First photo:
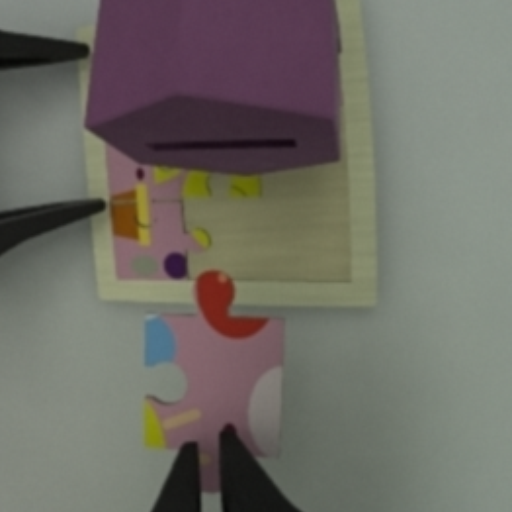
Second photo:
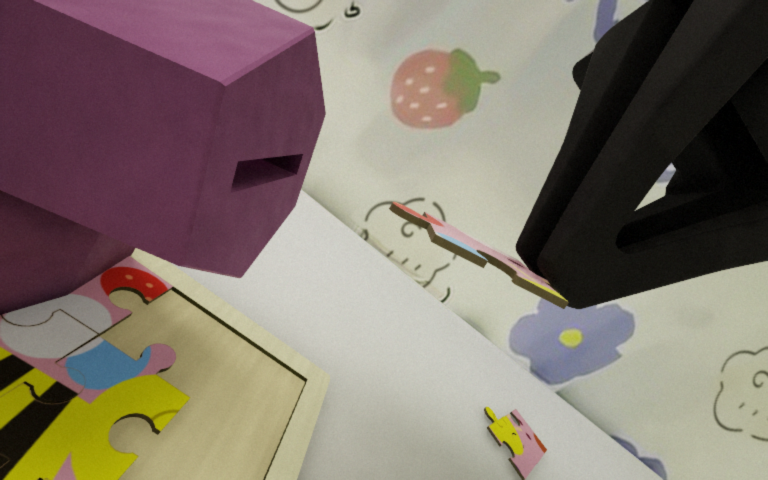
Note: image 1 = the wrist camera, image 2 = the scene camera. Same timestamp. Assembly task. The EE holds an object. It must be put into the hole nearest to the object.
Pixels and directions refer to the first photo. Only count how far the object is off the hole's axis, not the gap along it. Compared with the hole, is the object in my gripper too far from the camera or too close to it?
It's too close to the camera.
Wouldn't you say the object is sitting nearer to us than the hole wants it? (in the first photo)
Yes
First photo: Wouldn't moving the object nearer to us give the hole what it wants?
No
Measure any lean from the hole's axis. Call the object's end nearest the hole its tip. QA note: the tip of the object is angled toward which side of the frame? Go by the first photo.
Left
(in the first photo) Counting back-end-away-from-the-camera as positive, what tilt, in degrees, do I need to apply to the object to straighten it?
-3 degrees
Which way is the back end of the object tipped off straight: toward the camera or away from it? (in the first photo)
The back end is tipped away from the camera.
